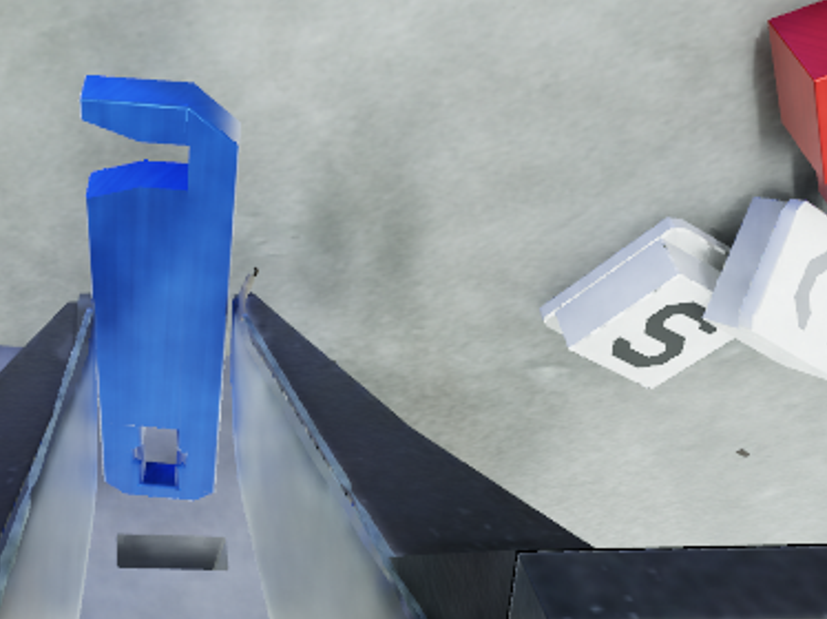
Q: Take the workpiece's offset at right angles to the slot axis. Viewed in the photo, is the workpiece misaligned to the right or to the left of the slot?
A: Left
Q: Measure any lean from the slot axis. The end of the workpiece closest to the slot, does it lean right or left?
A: It leans right.
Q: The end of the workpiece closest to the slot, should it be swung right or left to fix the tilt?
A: It should be swung left.
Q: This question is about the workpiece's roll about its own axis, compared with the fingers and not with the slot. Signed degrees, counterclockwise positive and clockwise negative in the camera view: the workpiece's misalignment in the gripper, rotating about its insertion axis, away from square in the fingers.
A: -8°
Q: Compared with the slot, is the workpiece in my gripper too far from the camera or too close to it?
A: It's too close to the camera.
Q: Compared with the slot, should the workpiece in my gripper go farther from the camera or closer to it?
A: It should go farther from the camera.
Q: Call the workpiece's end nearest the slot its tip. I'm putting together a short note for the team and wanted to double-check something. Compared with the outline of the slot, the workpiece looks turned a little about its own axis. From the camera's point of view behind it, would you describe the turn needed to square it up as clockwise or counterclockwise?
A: Counterclockwise
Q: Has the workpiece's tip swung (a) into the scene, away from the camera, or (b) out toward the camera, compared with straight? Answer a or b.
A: a
